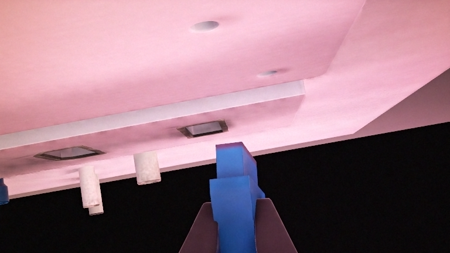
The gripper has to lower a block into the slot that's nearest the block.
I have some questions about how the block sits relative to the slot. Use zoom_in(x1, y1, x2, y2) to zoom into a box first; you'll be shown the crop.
zoom_in(130, 3, 380, 253)
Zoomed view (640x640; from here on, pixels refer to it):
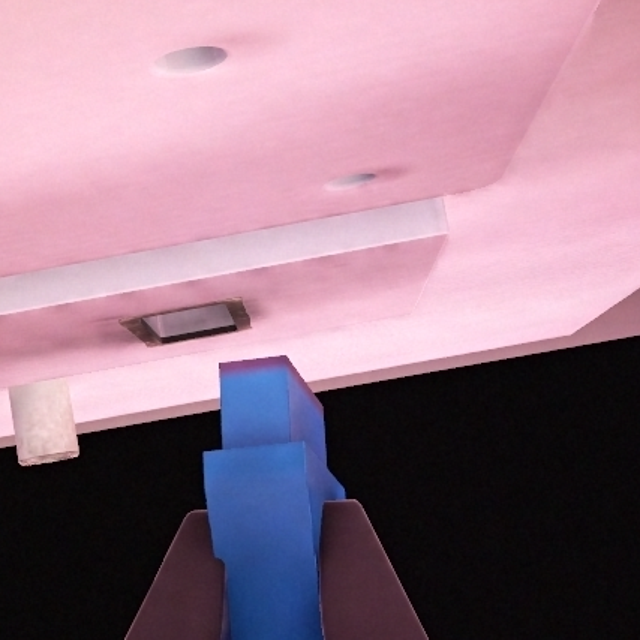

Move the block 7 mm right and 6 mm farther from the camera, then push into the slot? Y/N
No. That move goes the wrong way. Tilt the block's rear end 7° right and 12° farther from the camera, pivoting on its leading end. Roll it 9° clockwise, as seen from its rear end. Move the block 7 mm left and 6 mm farther from the camera. Then slide it straight in.

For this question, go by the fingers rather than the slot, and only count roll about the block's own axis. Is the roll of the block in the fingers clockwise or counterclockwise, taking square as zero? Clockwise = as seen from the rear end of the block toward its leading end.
Counterclockwise

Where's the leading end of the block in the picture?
x=273, y=386

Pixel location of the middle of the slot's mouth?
x=191, y=324

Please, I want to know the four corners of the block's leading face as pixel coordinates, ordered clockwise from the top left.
x=218, y=362, x=286, y=354, x=323, y=406, x=263, y=413

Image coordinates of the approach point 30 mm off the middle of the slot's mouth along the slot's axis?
x=241, y=613

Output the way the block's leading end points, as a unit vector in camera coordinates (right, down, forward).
[-0.04, -0.94, 0.34]

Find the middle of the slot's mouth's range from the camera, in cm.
14.0 cm

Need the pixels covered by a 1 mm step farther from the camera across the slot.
1.4

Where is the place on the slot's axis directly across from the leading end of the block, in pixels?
x=204, y=403

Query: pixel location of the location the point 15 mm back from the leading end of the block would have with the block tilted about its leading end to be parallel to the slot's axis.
x=301, y=536

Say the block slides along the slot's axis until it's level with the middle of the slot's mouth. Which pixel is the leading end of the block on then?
x=259, y=304
